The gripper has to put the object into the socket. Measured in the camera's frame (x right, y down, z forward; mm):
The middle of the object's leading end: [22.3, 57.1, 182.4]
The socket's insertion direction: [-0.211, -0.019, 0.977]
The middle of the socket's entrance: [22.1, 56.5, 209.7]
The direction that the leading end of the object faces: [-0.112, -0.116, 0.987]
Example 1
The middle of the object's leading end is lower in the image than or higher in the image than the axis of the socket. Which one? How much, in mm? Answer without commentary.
lower, 0.1 mm
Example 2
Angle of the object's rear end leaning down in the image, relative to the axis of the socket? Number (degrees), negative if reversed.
6
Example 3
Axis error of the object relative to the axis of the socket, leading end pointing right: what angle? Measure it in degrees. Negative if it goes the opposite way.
6
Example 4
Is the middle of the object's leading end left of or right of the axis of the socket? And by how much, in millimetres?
left, 5.5 mm
